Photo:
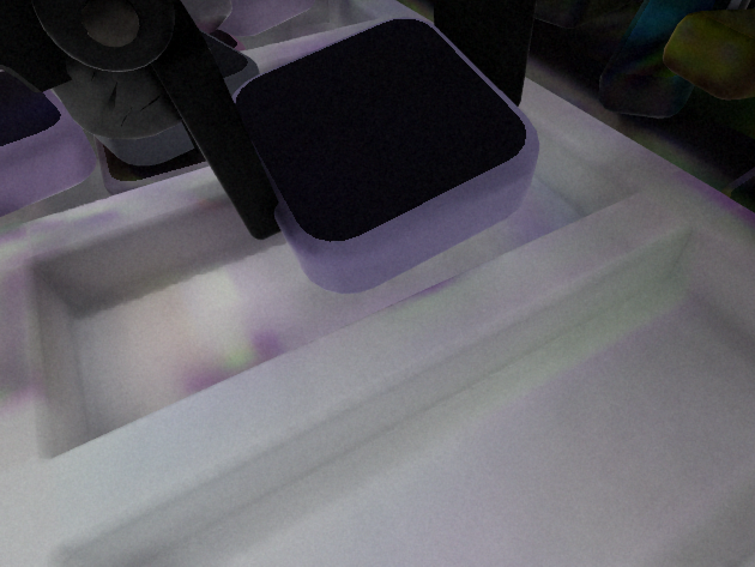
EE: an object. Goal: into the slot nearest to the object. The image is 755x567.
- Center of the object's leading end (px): (380, 172)
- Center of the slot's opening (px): (351, 225)
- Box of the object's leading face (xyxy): [238, 64, 544, 315]
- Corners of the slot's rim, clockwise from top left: (28, 263), (508, 104), (643, 190), (43, 461)
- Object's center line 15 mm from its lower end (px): (372, 117)
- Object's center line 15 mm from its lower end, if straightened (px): (378, 103)
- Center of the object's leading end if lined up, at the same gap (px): (345, 165)
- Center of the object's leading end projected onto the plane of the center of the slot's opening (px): (383, 232)
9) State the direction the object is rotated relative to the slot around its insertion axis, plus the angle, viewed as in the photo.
clockwise, 2°
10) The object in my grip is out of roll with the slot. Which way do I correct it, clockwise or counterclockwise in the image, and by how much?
Counterclockwise, by 2°.
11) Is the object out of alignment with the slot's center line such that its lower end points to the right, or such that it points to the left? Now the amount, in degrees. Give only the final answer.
Right, 5 degrees
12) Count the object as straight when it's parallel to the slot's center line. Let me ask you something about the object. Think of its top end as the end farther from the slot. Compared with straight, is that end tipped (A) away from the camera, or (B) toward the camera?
B
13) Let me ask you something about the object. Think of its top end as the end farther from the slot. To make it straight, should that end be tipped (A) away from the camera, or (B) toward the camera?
A
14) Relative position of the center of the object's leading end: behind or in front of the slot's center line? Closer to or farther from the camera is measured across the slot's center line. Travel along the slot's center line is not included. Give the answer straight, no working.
In front
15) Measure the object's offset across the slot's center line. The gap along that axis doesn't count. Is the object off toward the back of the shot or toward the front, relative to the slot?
Toward the front
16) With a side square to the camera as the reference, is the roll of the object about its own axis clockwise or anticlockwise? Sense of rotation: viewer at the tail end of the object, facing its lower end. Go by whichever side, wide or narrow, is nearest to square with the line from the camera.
Anticlockwise
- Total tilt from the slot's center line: 16 degrees
